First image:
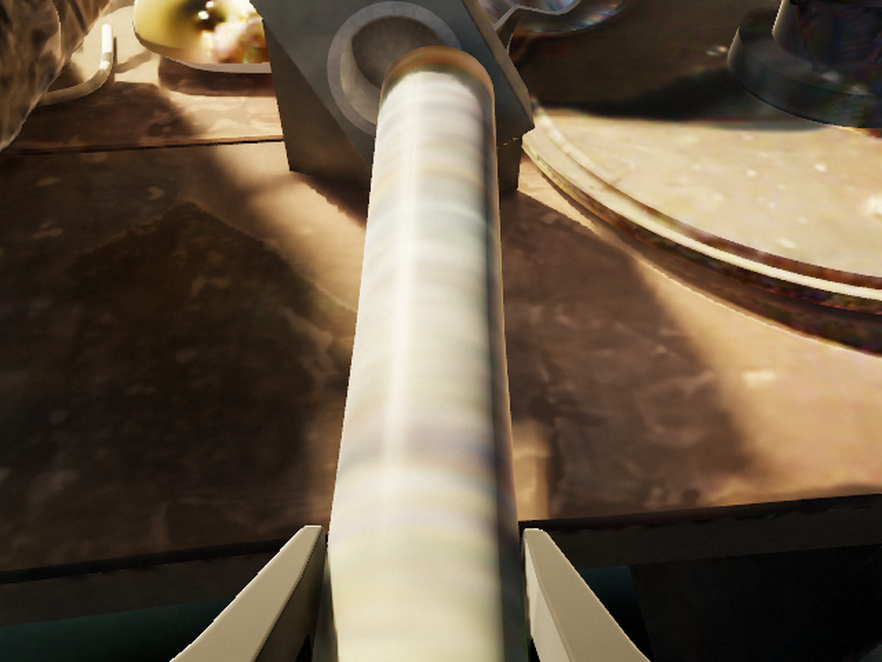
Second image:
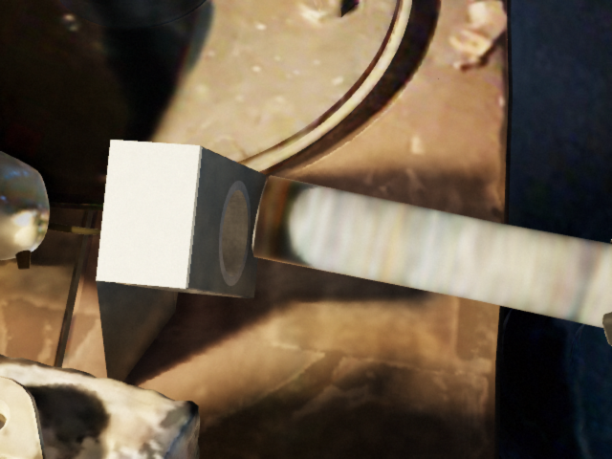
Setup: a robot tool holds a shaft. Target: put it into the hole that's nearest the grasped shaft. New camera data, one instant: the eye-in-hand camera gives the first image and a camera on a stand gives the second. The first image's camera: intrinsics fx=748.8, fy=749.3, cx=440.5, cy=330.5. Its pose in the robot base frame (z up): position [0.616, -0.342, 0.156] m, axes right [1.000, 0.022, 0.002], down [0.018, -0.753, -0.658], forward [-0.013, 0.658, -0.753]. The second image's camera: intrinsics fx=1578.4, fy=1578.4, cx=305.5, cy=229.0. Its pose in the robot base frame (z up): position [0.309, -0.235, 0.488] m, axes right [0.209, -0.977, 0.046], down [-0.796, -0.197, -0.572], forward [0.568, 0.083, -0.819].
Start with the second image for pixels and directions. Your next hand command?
Swing the shaft's back end 6.9° up in the image and 10.4° toward the camera, pivoting on its leading end. Move the shaft 6.5 mm down in the image and 8.8 mm toward the camera. Then guide it straight in.
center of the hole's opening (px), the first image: (396, 75)
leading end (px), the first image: (437, 96)
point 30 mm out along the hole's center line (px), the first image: (387, 120)
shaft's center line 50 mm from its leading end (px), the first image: (433, 232)
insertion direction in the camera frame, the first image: [0.02, -0.60, 0.80]
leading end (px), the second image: (260, 215)
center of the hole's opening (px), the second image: (235, 233)
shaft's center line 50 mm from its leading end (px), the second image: (405, 245)
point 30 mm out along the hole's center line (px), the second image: (322, 240)
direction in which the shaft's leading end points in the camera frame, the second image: [-0.98, -0.20, 0.07]
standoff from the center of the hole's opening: 5.5 mm
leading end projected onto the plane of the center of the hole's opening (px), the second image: (244, 214)
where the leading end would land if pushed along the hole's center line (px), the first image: (438, 88)
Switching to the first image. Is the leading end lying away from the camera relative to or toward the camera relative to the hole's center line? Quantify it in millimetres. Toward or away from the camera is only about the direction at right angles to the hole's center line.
away, 1.7 mm
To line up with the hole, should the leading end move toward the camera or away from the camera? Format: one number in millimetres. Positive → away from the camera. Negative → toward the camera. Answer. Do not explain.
-1.7
